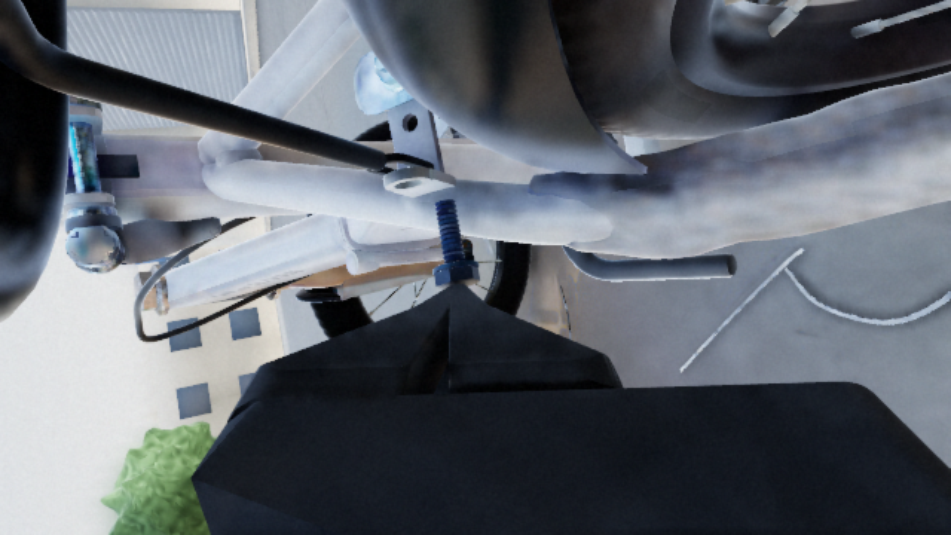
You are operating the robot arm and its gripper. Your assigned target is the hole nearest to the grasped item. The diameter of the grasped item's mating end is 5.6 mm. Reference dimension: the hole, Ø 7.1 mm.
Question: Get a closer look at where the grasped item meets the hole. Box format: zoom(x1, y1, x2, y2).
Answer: zoom(370, 150, 540, 320)
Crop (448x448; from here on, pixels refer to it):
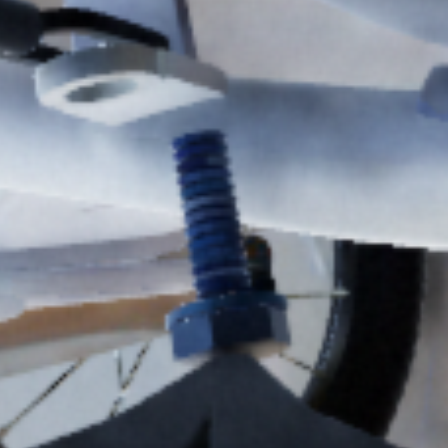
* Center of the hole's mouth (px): (101,91)
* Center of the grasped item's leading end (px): (198,141)
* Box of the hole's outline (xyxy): [64, 80, 137, 102]
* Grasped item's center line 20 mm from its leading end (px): (231,337)
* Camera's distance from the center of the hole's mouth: 14.0 cm
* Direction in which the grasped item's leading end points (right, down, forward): [-0.17, -0.96, 0.20]
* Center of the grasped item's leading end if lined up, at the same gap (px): (112,151)
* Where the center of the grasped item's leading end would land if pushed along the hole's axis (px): (187,81)
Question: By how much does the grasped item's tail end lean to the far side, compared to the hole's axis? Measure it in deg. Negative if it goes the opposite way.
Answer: -7
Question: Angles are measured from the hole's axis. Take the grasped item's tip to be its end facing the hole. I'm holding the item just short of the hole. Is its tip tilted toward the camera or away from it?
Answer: Away from the camera.
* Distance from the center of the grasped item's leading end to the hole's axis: 8.6 mm
